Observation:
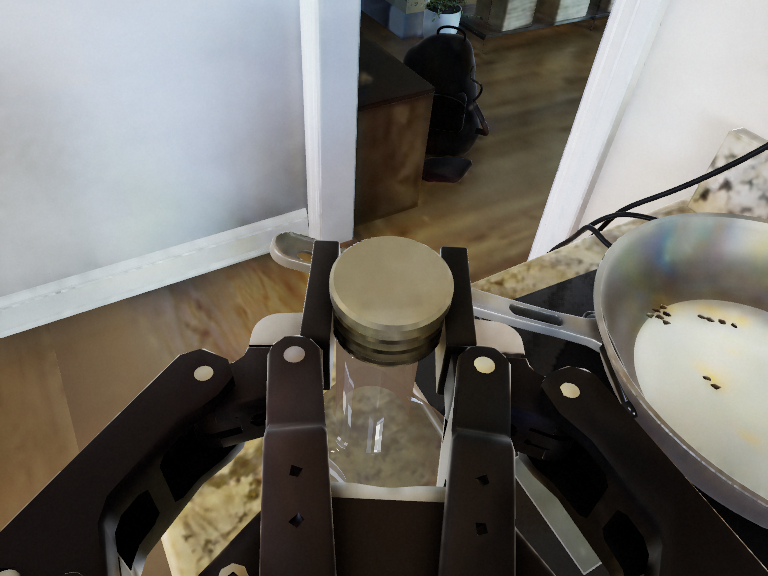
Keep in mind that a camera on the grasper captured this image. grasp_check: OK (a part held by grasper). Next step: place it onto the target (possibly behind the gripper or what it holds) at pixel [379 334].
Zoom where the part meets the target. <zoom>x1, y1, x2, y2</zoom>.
<zoom>300, 230, 510, 440</zoom>
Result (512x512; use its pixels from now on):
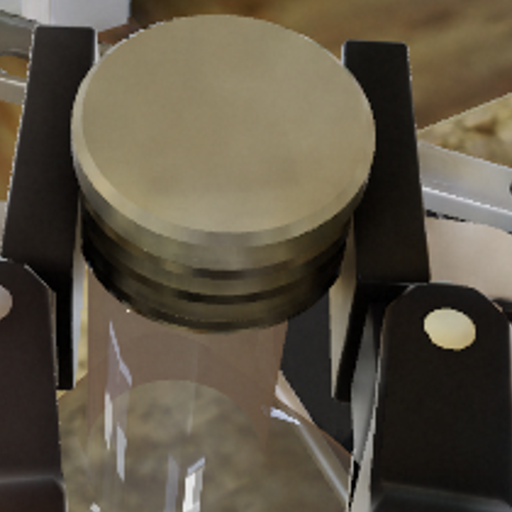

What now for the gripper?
Swing the part's tail end 5.0 degrees further from the camera, pivoting on its lower end. Move the part 2 mm to the left and 4 mm further from the camera. Then slide it straight on.

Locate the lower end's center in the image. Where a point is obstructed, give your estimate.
(214, 215)

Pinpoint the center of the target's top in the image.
(193, 253)

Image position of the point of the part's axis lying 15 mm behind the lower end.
(223, 128)

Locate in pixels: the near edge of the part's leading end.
(203, 335)

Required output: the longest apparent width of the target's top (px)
210 px

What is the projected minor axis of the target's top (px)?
161 px

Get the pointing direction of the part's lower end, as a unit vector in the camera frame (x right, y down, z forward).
[-0.06, 0.64, 0.77]

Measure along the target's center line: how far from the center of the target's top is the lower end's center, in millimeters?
11 mm

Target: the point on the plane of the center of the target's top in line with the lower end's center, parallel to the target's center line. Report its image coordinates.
(207, 280)
